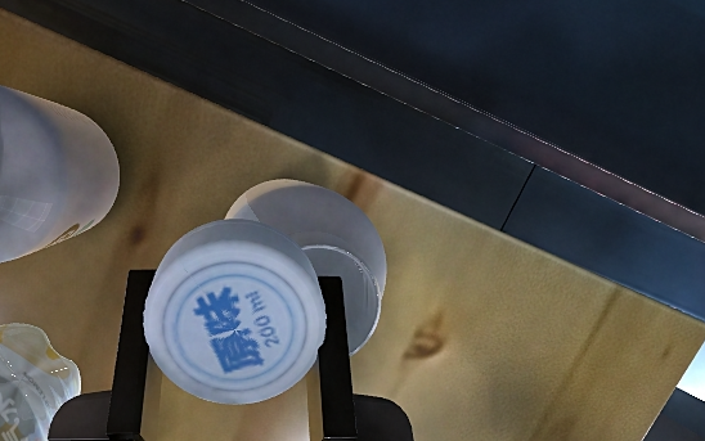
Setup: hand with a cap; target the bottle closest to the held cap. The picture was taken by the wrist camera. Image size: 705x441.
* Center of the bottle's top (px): (316, 306)
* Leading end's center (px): (236, 298)
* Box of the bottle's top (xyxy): [251, 241, 381, 366]
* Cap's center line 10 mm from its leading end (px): (235, 315)
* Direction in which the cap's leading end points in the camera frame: [-0.01, -0.35, 0.94]
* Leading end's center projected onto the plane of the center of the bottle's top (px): (236, 292)
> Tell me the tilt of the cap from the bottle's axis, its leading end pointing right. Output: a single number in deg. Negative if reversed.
3
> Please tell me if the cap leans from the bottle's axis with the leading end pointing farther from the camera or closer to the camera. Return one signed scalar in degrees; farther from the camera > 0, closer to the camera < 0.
-8
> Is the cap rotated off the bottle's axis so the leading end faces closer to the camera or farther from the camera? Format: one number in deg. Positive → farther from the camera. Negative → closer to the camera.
-8
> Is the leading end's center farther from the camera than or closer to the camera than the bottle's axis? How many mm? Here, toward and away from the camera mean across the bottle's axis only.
8.8 mm closer
